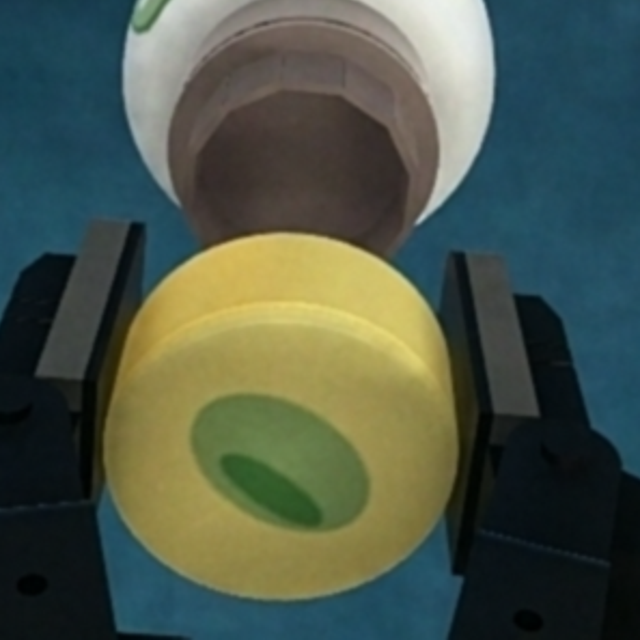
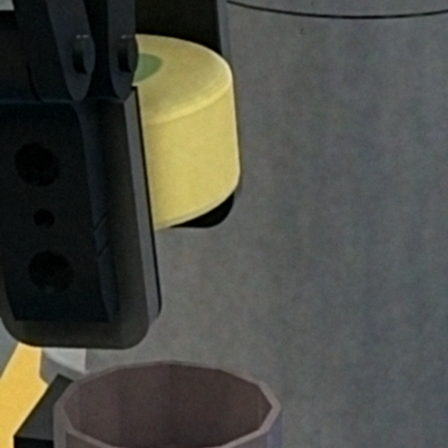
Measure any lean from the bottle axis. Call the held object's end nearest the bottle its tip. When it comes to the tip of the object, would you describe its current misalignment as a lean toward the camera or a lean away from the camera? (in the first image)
Toward
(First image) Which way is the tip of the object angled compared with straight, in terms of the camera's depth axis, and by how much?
Toward the camera, 4°
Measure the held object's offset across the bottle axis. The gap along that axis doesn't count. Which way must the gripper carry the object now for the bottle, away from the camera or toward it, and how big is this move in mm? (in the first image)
Toward the camera, 9.3 mm.
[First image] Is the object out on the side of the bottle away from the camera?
Yes
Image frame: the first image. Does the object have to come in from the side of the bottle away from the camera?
Yes
